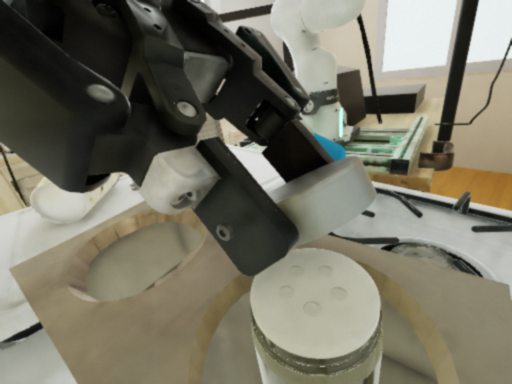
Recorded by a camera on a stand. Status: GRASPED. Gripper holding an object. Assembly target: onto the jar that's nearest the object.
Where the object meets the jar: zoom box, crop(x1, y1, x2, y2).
crop(140, 74, 450, 384)
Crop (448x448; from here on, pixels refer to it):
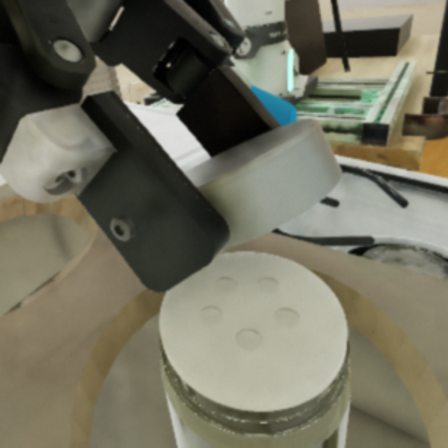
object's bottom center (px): (248, 208)
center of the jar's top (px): (247, 306)
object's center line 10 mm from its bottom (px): (230, 171)
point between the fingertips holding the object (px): (249, 221)
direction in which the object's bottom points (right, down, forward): [0.45, 0.89, 0.06]
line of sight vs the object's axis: 76°
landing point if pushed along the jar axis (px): (251, 255)
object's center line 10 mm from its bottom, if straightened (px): (246, 171)
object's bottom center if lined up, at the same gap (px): (243, 253)

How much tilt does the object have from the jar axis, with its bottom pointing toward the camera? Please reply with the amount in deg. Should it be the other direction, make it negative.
+17

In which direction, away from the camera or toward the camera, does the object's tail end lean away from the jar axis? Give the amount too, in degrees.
away, 17°

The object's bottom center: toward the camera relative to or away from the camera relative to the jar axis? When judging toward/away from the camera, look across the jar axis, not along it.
away

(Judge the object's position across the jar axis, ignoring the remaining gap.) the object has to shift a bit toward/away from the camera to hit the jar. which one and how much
toward, 17.1 mm

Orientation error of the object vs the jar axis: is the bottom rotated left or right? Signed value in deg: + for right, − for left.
+22

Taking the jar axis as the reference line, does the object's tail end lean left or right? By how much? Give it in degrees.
left, 22°
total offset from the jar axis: 17.2 mm
